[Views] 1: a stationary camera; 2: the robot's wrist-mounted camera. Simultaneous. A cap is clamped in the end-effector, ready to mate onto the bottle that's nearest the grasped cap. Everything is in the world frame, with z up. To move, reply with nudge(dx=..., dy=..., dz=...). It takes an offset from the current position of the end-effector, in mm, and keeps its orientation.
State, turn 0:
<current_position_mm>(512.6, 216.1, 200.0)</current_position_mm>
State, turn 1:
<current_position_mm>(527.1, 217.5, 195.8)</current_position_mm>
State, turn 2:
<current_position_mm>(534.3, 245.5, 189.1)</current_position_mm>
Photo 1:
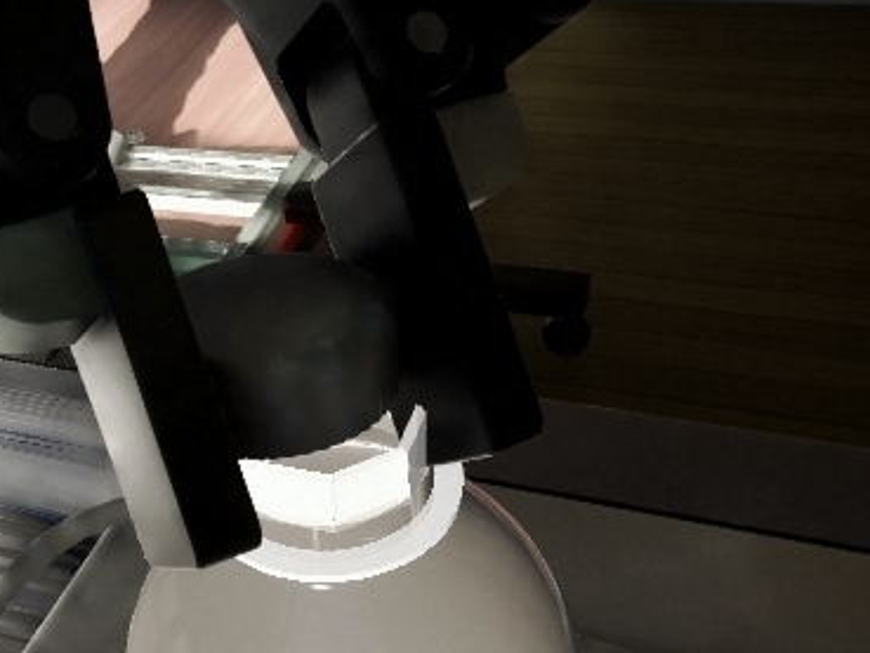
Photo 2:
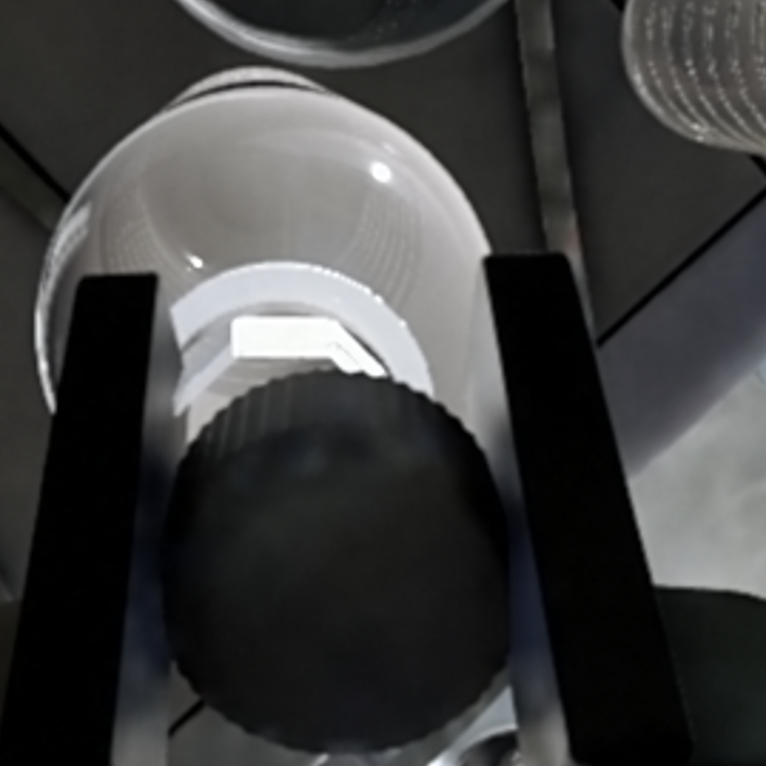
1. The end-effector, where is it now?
(534.3, 245.5, 189.1)
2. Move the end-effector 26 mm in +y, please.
nudge(dx=0.0, dy=26.0, dz=0.0)
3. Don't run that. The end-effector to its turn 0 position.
nudge(dx=-21.7, dy=-29.4, dz=10.9)
